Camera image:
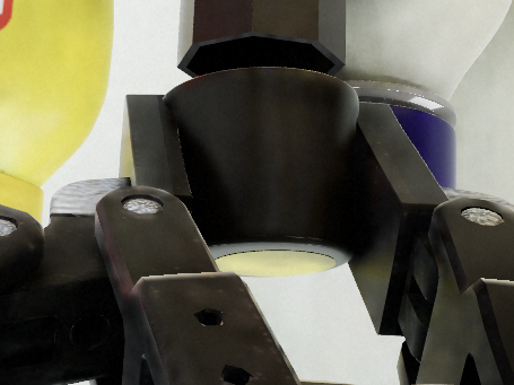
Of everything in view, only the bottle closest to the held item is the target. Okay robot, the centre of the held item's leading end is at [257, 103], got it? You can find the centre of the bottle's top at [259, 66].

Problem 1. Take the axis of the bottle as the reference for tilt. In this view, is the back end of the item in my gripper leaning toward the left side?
No
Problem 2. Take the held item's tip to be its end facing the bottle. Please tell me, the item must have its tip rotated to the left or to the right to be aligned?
To the right.
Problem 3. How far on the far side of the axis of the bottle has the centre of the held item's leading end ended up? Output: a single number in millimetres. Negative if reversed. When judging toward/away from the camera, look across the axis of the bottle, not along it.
6
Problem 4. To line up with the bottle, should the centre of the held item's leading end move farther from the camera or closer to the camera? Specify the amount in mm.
Closer, 6 mm
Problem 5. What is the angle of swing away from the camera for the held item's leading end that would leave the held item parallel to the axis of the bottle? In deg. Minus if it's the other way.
0
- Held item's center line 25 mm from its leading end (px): [261, 253]
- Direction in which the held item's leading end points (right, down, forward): [0.02, -0.96, 0.30]
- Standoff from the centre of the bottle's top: 4 mm
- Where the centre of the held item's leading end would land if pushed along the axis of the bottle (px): [258, 81]
